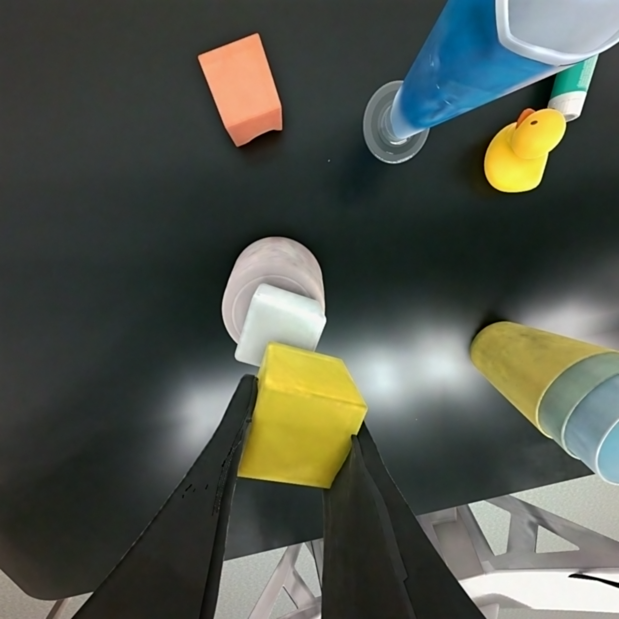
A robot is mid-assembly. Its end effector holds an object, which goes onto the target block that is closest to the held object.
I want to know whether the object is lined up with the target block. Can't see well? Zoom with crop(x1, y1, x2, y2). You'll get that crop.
crop(170, 240, 460, 530)
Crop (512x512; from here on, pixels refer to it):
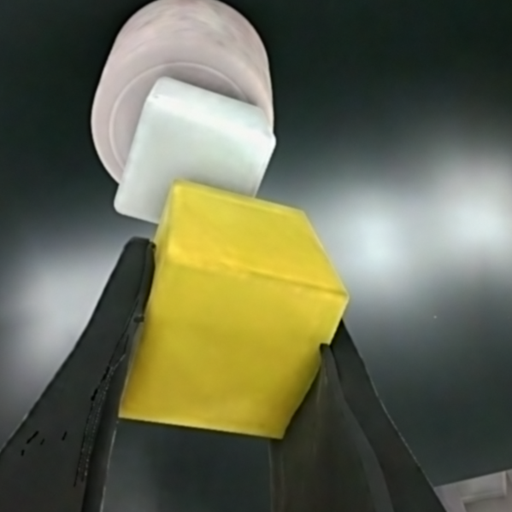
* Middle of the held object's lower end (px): (219, 254)
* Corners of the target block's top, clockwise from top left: (148, 99), (278, 140), (234, 247), (112, 214)
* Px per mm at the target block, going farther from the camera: 3.7
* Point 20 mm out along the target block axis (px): (192, 220)
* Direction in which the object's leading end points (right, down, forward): [-0.12, -0.27, 0.96]
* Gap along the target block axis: 3 mm
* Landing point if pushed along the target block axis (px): (219, 246)
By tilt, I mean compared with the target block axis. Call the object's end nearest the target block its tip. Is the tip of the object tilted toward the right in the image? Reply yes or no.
no
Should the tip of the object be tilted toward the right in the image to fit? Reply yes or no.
yes
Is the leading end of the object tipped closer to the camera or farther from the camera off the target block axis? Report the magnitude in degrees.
Farther, 3 degrees
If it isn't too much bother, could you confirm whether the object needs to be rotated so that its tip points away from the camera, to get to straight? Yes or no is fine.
No
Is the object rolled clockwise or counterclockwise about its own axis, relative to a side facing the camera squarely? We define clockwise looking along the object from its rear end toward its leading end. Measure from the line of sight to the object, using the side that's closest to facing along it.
Clockwise
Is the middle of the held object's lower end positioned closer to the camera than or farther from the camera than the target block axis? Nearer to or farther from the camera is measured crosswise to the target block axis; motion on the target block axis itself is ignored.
Farther
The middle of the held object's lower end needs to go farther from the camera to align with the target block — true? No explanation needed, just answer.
No
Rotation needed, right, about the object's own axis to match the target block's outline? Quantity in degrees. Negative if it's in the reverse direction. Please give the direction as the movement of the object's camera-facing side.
2
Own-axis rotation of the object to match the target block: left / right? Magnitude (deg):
Right, 2 degrees
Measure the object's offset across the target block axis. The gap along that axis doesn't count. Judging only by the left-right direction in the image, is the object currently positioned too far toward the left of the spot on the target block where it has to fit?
No
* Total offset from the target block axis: 21 mm
